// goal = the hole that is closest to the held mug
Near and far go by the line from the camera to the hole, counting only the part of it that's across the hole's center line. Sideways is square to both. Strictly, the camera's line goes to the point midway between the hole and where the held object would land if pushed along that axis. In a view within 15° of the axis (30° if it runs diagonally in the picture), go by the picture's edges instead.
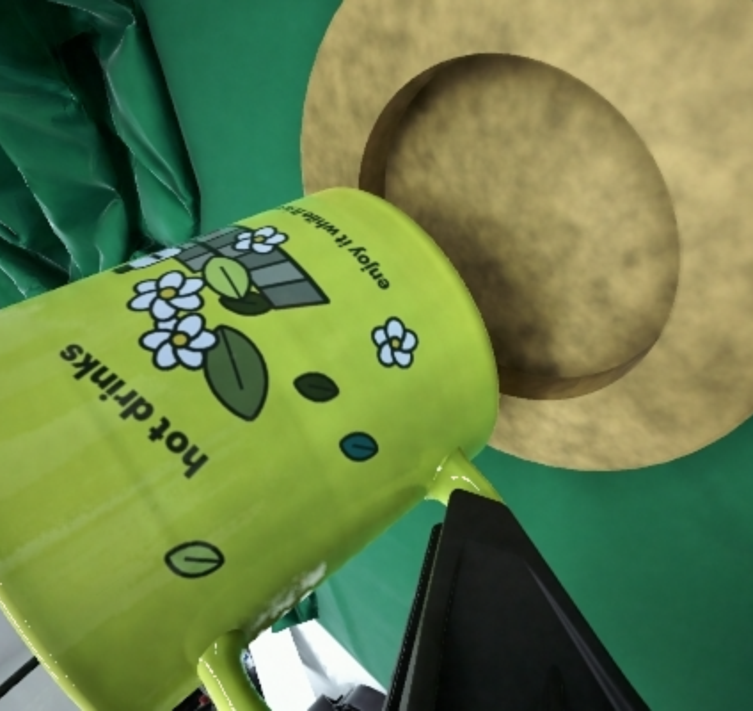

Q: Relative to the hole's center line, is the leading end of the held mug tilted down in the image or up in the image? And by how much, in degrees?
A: 5 degrees down
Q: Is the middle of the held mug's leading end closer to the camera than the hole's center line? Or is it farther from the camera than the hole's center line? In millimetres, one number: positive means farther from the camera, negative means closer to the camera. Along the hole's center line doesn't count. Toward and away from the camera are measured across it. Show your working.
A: Leading end at (387, 331), hole at (489, 252)
Gap along the axis ≈ 16.9 mm
Pushed straight in, it lands at (423, 305)
Its miss has a component of 83.8 px farther from the camera
Scale that way ≈ 2.63 px/mm
Offset = 83.8 / 2.63 = 31.9 mm
So: 31.9
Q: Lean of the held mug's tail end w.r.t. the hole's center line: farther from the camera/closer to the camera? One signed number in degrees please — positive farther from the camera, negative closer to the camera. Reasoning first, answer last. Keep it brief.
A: If it were straight, the held mug would be seen about 52° from end-on
It's seen about 60° from end-on
Its tail end leans 60 - 52 = 8° farther from the camera, so its leading end points closer to the camera
So: 8
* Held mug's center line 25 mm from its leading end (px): (316, 373)
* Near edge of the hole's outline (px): (642, 139)
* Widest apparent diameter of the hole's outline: 365 px
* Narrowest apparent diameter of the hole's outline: 300 px
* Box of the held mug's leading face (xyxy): [301, 185, 502, 456]
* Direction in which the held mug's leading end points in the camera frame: [0.74, -0.46, 0.49]
